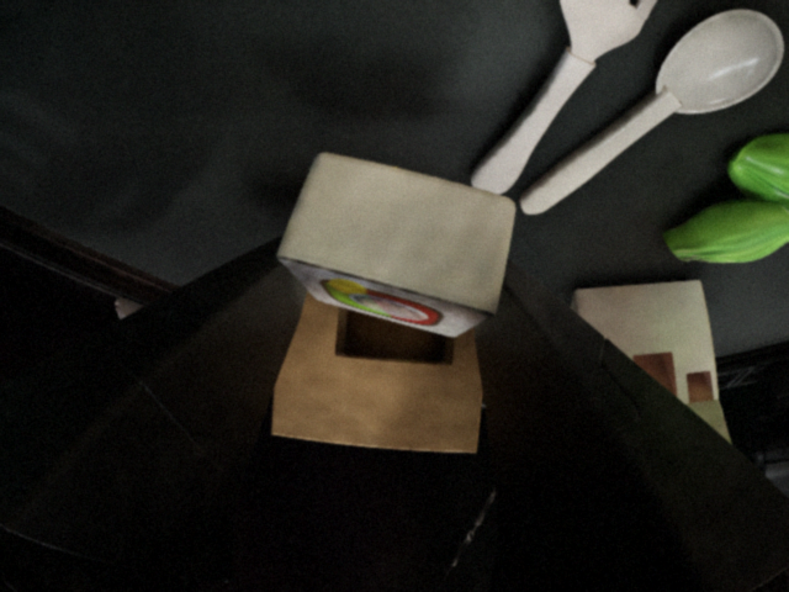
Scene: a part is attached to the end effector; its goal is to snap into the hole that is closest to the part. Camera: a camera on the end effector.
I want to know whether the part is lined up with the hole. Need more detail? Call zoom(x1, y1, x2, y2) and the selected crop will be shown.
zoom(250, 180, 470, 400)
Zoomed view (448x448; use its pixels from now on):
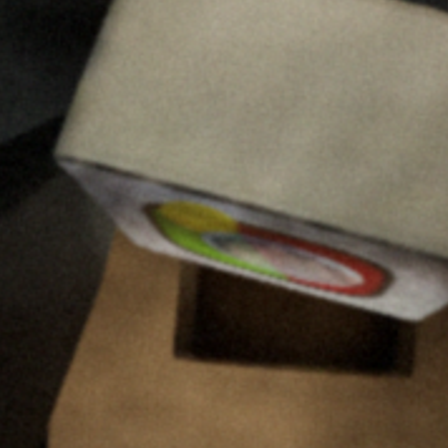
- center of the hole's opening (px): [298, 298]
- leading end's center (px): [296, 202]
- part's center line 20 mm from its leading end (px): [298, 151]
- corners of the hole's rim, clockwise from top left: [185, 217], [422, 235], [412, 379], [172, 360]
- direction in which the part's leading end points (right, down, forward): [-0.01, 0.21, 0.98]
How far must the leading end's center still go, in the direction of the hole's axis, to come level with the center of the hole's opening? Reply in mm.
Can't tell exactly from nearly end-on: about 25 to 38 mm. A look from the side would settle it.
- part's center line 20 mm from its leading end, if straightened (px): [297, 167]
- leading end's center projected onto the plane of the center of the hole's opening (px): [296, 232]
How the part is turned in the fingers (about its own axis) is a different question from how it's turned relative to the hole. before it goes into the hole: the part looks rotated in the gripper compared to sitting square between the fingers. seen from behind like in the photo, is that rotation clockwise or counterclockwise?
clockwise
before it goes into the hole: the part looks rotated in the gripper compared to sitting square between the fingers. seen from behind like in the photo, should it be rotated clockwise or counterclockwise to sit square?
counterclockwise
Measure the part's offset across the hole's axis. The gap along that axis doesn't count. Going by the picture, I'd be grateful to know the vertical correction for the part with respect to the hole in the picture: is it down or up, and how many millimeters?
Down, 11 mm
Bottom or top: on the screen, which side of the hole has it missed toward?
top
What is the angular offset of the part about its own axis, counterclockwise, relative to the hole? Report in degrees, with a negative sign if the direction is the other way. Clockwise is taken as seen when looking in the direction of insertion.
-11.0
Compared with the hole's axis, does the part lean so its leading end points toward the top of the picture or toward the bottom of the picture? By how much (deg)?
down, 4.7°
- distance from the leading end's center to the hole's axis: 11 mm
